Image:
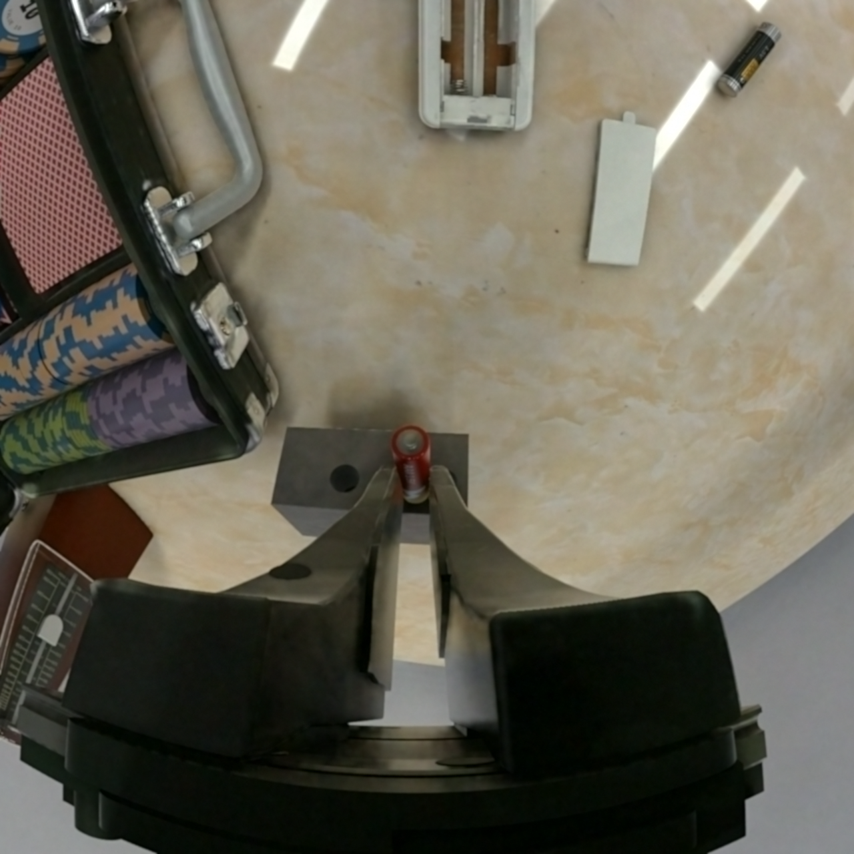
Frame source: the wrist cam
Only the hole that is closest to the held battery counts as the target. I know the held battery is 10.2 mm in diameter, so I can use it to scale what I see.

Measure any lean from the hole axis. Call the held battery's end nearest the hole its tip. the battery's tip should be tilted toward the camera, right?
yes
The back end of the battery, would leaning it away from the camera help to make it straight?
Yes
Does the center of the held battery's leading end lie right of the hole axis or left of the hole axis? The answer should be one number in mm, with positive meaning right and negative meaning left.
-10
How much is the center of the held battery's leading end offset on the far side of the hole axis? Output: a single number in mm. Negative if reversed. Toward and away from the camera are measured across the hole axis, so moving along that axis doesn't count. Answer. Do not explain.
-3
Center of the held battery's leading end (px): (415, 490)
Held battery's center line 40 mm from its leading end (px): (410, 446)
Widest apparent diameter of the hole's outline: 31 px
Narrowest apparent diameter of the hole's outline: 29 px
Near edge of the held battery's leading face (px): (416, 503)
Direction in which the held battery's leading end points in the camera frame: [0.01, 0.43, 0.90]
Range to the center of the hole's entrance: 16.0 cm
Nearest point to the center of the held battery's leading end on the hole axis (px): (442, 480)
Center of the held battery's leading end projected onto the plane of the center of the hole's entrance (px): (416, 493)
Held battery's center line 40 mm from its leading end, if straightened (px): (409, 437)
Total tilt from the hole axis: 4°
